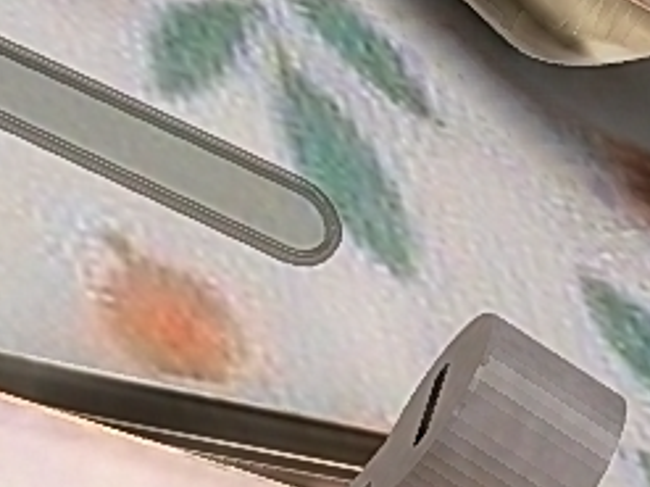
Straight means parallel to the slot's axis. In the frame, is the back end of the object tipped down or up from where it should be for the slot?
down
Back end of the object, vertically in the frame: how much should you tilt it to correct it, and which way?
8°, up
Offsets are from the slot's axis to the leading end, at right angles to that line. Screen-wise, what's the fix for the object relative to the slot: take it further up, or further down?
Take it further down on the screen.
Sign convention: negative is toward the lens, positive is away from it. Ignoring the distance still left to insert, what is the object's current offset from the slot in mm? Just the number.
-2.7
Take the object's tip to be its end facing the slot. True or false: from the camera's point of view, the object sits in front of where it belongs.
True
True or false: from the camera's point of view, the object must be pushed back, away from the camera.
True
